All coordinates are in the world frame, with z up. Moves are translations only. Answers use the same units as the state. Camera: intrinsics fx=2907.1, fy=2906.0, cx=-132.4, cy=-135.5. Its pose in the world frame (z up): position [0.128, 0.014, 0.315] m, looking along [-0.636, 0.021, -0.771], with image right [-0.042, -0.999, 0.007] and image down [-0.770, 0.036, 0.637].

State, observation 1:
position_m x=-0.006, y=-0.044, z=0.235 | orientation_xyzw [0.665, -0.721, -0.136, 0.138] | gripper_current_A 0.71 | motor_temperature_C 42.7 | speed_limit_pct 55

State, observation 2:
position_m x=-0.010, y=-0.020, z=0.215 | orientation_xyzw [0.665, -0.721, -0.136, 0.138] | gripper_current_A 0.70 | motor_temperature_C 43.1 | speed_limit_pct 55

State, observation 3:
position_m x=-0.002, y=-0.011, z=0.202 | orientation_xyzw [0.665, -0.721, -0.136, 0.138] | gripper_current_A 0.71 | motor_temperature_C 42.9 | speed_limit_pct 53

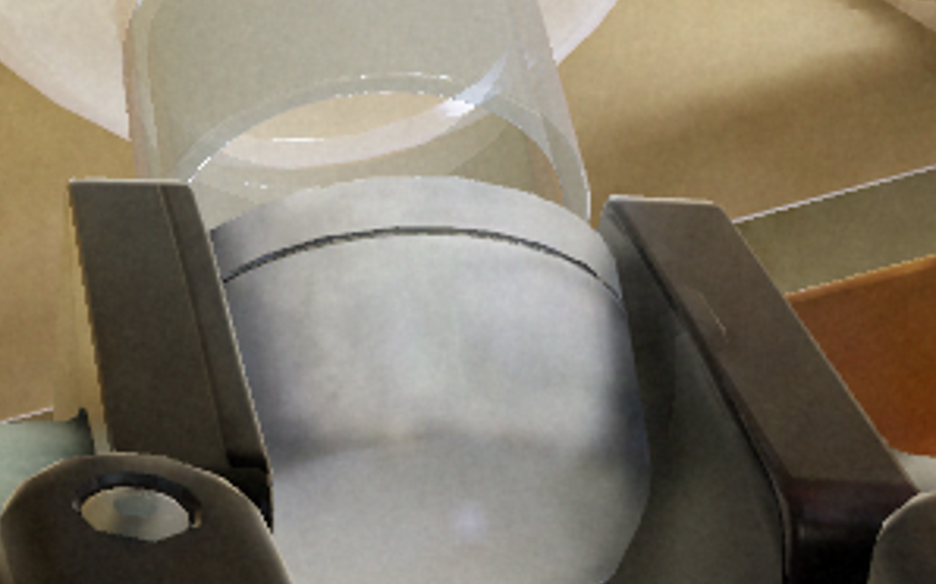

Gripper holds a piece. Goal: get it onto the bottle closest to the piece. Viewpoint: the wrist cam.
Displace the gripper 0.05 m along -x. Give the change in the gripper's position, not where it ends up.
x=-0.050, y=0.000, z=0.000
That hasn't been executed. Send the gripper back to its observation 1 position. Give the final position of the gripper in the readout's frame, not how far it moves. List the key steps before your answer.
Now at x=-0.002, y=-0.011, z=0.202
Move by x=-0.004, y=-0.033, z=0.033
x: -0.002 - 0.004 = -0.006
y: -0.011 - 0.033 = -0.044
z: 0.202 + 0.033 = 0.235
Answer: x=-0.006, y=-0.044, z=0.235
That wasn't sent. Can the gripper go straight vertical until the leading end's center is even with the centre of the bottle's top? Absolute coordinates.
x=-0.002, y=-0.011, z=0.198
